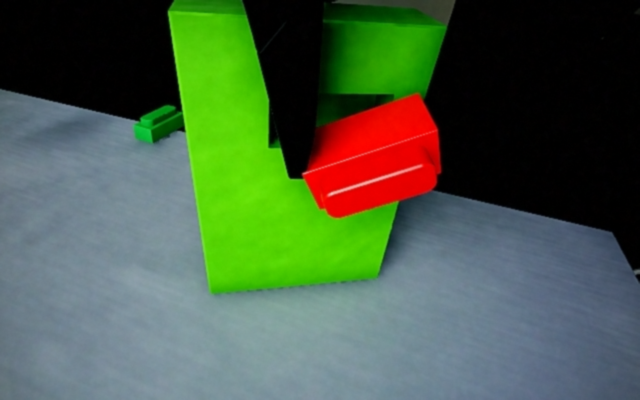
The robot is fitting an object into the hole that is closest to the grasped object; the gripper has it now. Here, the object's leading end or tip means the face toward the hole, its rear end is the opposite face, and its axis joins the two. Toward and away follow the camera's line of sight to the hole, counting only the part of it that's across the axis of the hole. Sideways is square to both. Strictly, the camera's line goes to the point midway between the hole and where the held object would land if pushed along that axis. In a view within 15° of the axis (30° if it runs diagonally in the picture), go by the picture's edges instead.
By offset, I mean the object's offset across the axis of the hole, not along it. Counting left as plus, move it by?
5.9 mm

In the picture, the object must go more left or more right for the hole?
More left

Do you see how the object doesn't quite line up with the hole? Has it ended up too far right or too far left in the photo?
It's ended up too far right.

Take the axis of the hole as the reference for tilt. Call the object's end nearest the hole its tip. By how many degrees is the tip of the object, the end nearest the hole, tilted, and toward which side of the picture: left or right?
7° to the right

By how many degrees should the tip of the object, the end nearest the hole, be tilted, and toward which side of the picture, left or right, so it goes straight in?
7° to the left

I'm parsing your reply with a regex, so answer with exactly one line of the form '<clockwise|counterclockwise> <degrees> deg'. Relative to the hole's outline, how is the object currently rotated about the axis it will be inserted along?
counterclockwise 24 deg

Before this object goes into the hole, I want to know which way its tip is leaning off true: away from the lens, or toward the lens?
Toward the lens

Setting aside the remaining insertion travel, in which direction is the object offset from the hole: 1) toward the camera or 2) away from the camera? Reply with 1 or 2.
2

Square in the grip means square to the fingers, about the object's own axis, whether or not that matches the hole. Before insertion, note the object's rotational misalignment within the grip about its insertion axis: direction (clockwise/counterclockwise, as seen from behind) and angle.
Counterclockwise, 28°
